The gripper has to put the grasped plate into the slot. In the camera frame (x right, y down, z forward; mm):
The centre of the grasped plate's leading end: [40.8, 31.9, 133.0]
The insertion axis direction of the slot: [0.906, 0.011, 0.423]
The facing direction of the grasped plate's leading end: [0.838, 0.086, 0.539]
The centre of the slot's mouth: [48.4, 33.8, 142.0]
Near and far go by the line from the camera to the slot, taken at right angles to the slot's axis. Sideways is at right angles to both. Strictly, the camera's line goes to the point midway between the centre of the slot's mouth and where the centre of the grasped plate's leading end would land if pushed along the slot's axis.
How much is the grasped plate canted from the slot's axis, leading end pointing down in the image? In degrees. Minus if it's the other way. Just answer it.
1.9
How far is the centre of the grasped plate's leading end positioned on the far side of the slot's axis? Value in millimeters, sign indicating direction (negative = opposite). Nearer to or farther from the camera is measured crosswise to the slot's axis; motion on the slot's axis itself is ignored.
-5.2
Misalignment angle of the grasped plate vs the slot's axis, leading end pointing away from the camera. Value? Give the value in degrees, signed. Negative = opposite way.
8.6
